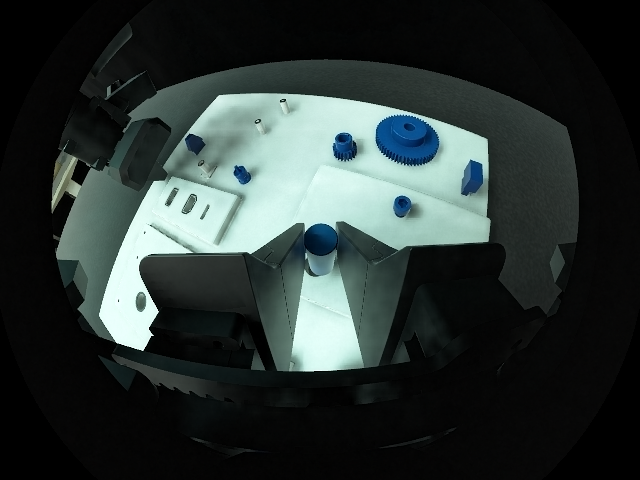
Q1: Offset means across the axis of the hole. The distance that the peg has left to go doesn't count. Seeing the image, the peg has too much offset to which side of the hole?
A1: The right

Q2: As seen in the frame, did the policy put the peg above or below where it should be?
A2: Below

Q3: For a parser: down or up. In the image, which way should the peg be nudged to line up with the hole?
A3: up

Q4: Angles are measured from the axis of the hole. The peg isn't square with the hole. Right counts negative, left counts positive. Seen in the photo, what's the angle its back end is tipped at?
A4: -8.7°

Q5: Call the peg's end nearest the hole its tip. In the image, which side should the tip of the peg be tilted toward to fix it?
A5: Right
